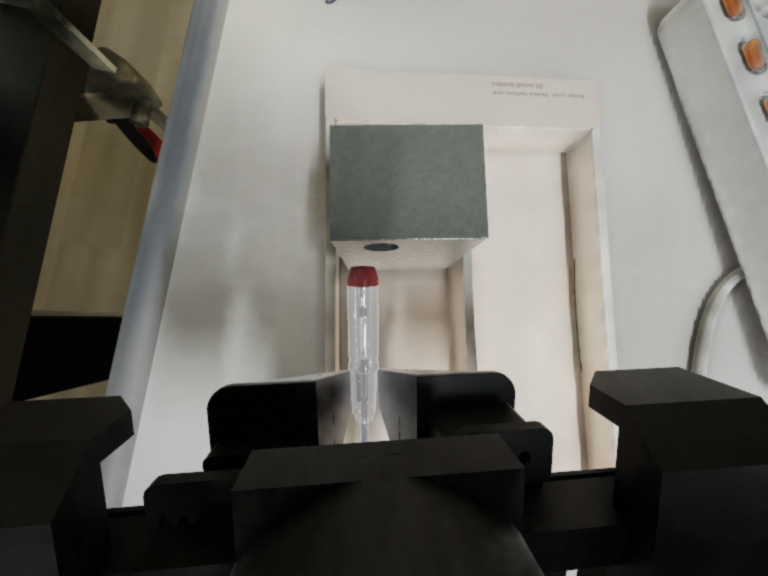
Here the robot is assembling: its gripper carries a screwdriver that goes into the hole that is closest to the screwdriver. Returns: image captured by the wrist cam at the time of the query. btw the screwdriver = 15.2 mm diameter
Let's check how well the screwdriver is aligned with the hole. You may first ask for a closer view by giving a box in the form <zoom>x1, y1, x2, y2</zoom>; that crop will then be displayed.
<zoom>270, 210, 470, 410</zoom>
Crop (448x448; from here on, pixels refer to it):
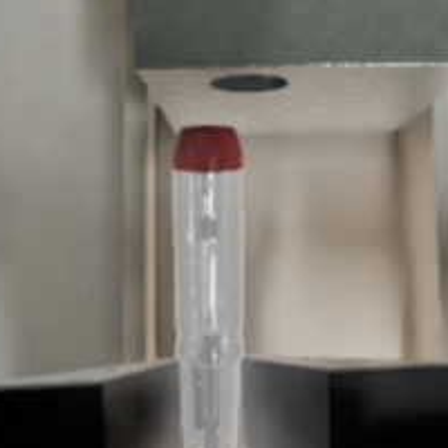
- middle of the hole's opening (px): x=249, y=84
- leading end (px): x=207, y=127
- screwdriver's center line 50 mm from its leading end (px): x=209, y=351
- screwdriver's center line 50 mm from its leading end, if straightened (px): x=210, y=367
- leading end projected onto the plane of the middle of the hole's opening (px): x=207, y=89
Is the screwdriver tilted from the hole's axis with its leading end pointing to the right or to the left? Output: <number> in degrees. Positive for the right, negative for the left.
0
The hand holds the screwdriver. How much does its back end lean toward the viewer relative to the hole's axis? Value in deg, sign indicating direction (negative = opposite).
-13
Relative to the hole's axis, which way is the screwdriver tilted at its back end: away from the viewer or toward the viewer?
away
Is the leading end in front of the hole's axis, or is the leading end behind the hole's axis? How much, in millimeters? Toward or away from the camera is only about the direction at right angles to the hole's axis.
behind, 5.1 mm
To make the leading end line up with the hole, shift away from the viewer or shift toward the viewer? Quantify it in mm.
toward, 5.1 mm
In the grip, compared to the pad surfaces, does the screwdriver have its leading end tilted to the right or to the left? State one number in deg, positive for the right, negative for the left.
1
